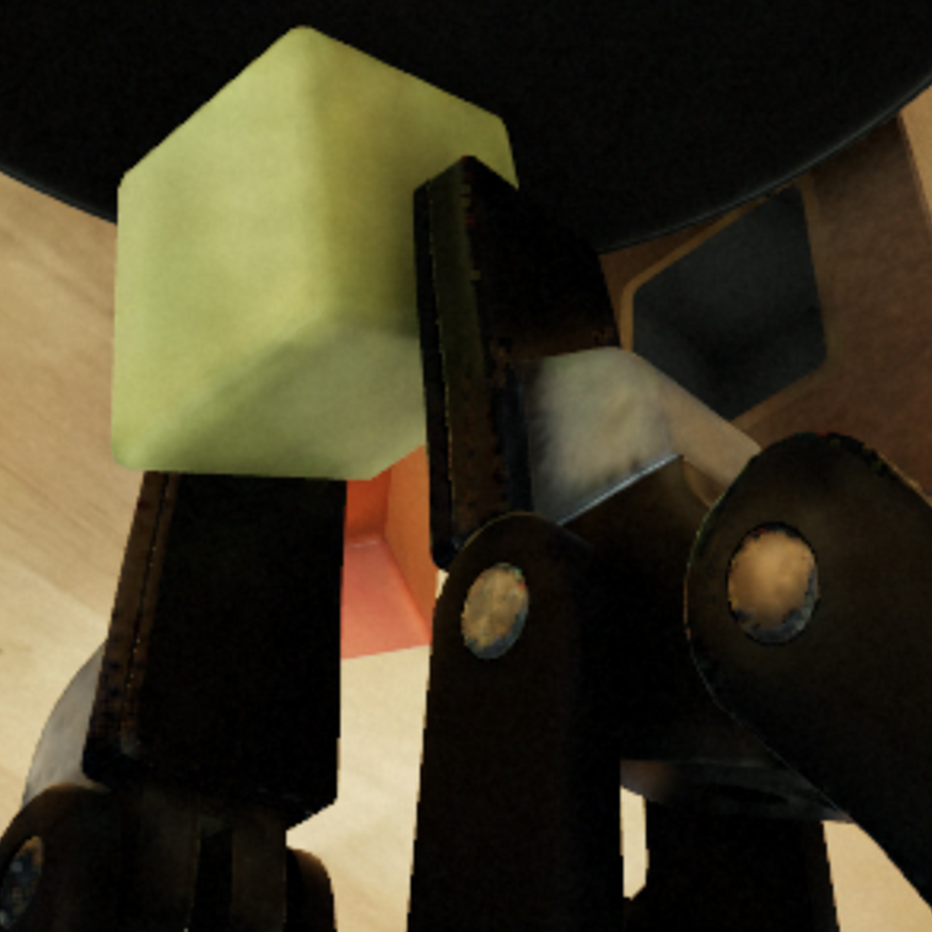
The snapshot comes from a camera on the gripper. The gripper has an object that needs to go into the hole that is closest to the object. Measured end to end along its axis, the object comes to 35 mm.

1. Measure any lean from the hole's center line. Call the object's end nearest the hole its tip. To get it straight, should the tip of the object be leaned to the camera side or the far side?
Lean it 24° to the camera side.
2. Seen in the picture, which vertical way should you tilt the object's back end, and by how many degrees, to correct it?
Up, 14°
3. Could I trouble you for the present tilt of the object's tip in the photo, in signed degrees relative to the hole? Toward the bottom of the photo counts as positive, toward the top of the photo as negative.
-14°
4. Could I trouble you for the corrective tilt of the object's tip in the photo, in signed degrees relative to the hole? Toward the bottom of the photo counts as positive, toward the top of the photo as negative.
+14°
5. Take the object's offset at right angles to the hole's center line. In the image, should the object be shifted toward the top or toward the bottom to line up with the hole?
Toward the top
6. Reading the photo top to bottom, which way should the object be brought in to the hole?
Toward the top
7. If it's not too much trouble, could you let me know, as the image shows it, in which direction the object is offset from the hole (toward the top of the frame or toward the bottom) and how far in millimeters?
Toward the bottom of the frame, 19 mm
